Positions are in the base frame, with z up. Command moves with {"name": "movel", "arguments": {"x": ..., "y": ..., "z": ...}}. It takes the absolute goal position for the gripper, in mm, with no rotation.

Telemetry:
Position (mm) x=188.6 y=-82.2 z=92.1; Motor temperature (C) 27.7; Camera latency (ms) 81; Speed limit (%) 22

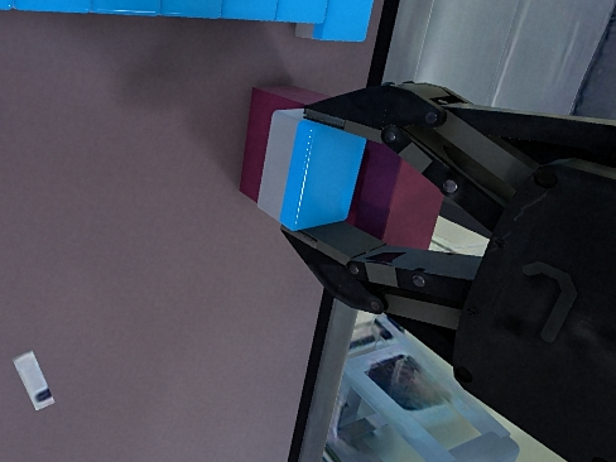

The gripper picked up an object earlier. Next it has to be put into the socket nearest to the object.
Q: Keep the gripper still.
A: {"name": "movel", "arguments": {"x": 188.6, "y": -82.2, "z": 92.1}}
